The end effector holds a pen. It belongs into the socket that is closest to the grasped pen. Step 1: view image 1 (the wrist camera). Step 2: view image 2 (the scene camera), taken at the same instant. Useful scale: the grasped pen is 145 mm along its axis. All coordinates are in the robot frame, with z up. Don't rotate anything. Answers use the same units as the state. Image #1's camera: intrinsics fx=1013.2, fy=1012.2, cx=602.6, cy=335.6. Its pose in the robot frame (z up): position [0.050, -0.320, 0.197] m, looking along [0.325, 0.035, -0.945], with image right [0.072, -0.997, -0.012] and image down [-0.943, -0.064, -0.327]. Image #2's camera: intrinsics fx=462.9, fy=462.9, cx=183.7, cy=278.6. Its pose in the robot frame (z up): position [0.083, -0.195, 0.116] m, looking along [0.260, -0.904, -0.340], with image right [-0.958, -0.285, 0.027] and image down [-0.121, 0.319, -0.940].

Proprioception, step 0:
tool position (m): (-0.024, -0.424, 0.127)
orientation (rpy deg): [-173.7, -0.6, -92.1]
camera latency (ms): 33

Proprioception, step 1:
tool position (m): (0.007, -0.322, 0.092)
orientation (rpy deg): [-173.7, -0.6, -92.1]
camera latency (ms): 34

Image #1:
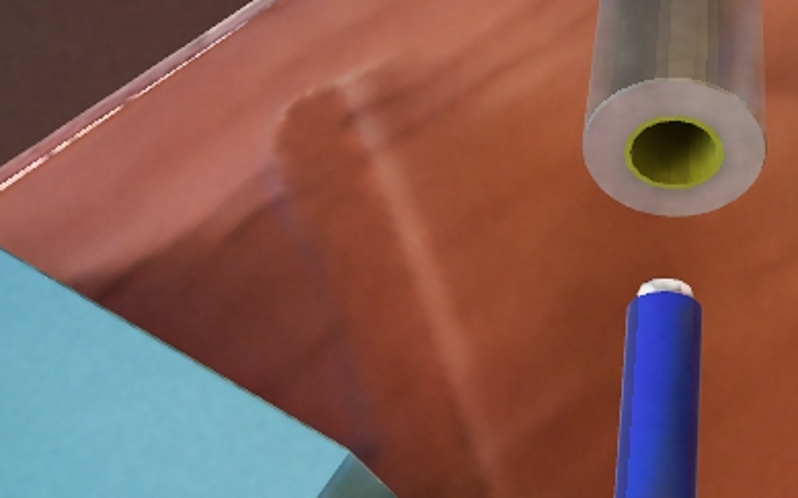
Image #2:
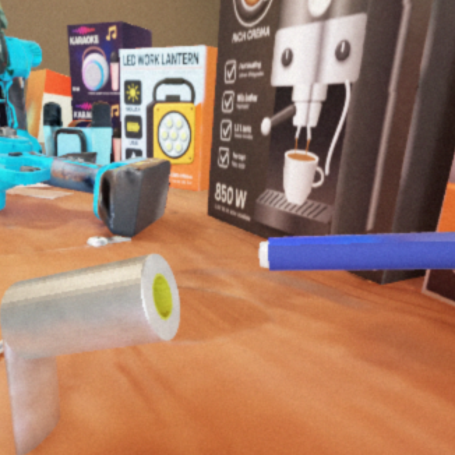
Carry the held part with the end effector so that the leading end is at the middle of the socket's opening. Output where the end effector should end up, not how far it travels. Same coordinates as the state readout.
(0.036, -0.322, 0.075)
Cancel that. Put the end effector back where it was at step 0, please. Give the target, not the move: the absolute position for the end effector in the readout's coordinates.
(-0.024, -0.424, 0.127)
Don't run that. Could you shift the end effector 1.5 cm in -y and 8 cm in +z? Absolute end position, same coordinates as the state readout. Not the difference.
(0.007, -0.337, 0.172)
